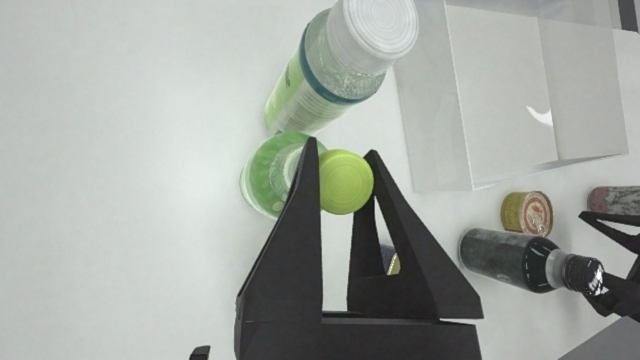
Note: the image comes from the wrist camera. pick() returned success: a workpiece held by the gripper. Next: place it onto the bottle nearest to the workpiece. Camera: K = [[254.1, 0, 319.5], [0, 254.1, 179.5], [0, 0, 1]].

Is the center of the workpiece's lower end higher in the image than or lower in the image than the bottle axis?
Lower
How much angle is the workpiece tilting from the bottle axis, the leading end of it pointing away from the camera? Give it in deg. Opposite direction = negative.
+10
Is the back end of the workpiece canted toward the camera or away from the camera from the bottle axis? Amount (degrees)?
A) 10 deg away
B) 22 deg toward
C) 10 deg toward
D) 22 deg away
C
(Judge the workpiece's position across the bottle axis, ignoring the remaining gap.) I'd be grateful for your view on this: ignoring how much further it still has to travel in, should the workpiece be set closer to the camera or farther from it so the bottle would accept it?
closer
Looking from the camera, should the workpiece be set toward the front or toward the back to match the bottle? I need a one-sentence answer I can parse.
It should be set toward the front.
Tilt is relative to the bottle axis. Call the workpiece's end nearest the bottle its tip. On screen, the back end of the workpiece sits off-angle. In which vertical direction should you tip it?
Up
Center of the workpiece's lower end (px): (336, 179)
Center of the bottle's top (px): (316, 171)
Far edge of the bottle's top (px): (338, 167)
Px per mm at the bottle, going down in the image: 1.9
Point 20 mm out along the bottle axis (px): (331, 167)
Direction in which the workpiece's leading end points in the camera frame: [-0.21, -0.21, 0.95]
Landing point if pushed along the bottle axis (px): (328, 180)
